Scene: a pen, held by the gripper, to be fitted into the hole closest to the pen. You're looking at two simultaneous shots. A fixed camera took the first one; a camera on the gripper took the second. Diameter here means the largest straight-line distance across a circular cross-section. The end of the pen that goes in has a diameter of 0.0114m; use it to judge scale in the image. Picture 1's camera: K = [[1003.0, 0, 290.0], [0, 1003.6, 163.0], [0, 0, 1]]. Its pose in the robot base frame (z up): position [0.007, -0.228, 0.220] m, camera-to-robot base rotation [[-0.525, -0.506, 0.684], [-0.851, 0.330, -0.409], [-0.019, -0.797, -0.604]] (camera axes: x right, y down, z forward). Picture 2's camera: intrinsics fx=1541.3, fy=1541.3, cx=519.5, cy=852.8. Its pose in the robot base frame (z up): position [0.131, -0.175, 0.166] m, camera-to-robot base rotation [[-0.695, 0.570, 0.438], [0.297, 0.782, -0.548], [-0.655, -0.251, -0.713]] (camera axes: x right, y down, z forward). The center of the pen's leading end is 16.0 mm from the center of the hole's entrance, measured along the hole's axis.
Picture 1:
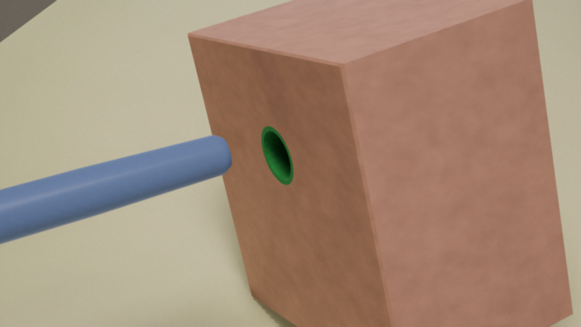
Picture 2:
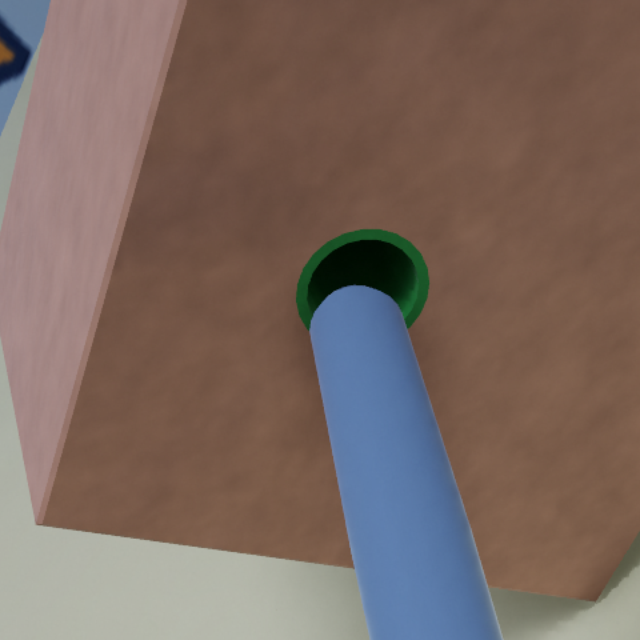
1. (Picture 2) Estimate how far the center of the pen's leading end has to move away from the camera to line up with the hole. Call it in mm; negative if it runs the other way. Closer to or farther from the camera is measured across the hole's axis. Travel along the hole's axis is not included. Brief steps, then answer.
Picture 2: leading end at x=353, y=315, hole at x=363, y=291
Picture 1: leading end at x=225, y=152, hole at x=277, y=155
Let g be the gap along the axis, d the offset away from picture 2's camera, and s the offset to the right in picture 2
s ≈ -2.0 mm
In picture 2 it looks 1.8 mm out along the axis: 0.59 g + 0.81 d + 0.01 s = 1.8
In picture 1 it looks 11.4 mm out along the axis: 0.92 g + 0.38 d - 0.14 s = 11.4
Solving: g = 16.0 mm, d = -9.4 mm
Answer: 9.4

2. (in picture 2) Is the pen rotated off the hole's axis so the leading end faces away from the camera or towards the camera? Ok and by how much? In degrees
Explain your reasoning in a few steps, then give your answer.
If it were straight, the pen would be seen about 37° from end-on
It's seen about 38° from end-on
Its rear end leans 38 - 37 = 1° away from the camera, so its leading end points towards the camera
Answer: Towards, 1°
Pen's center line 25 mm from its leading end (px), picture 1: x=127, y=180
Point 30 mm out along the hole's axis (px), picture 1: x=171, y=195
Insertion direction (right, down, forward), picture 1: [0.85, -0.33, 0.41]
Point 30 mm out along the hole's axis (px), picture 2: x=431, y=456
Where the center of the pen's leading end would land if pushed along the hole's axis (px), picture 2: x=319, y=231
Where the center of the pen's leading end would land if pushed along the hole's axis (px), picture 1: x=281, y=131
